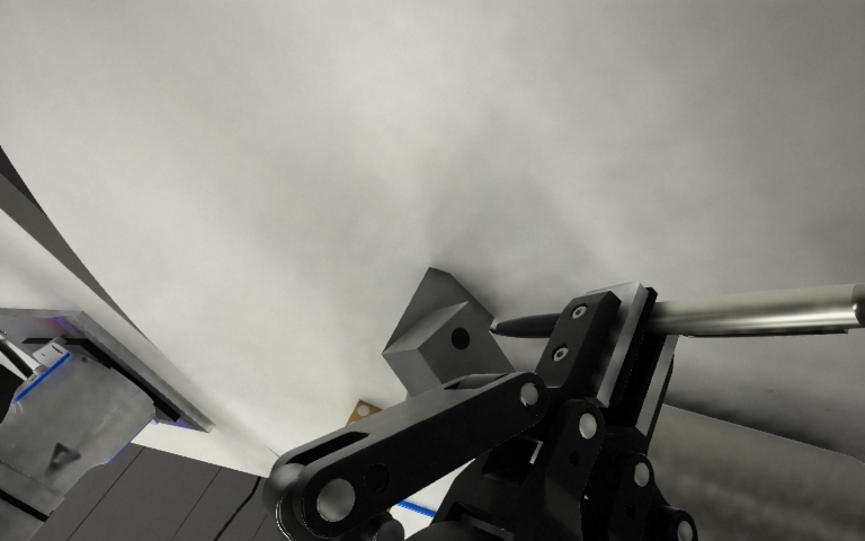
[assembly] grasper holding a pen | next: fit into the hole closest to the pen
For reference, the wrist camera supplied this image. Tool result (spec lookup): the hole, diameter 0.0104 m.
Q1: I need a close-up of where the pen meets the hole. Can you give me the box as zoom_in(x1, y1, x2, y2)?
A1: zoom_in(430, 290, 550, 410)
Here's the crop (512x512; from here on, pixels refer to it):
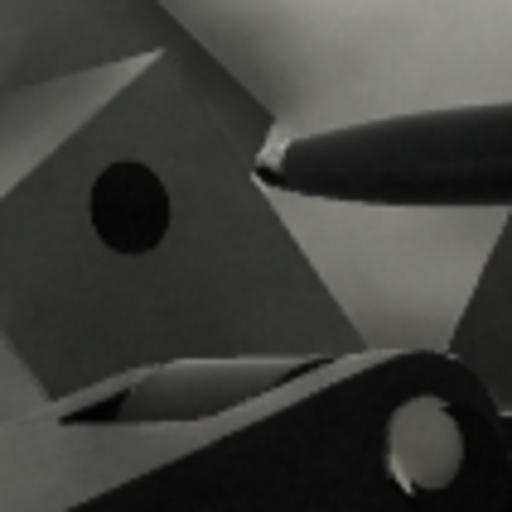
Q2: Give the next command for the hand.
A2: Swing the pen's back end 4° toward the top of the picture and 3° to the far side, pivoting on its leading end. Move the pen 1.7 mm toward the bottom of the picture and 1.6 mm to the near side. Then guide it straight in.
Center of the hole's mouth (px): [130, 208]
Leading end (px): [266, 168]
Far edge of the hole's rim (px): [169, 201]
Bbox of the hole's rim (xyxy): [89, 160, 169, 256]
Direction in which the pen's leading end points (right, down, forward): [-0.46, 0.14, 0.87]
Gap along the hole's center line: 22.8 mm
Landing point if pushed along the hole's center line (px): [139, 190]
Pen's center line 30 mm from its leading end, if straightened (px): [474, 131]
